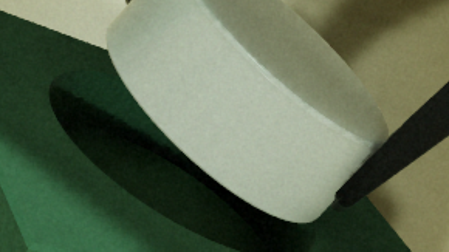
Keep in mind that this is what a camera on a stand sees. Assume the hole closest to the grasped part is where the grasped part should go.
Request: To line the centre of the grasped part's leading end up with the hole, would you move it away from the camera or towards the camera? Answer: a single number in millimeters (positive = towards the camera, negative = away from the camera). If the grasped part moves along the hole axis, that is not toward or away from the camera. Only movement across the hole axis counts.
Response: 9.1
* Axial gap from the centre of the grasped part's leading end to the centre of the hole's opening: 5.0 mm
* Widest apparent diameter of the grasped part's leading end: 284 px
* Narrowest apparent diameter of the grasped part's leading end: 85 px
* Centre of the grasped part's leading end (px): (214, 118)
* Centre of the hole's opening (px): (185, 159)
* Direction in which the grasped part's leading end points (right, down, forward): [-0.66, 0.73, 0.18]
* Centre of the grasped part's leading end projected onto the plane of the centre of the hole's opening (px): (198, 144)
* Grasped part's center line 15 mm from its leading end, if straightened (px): (264, 40)
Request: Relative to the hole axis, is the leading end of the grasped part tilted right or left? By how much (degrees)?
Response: Left, 10°
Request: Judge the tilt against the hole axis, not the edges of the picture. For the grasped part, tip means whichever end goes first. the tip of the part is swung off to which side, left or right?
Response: left
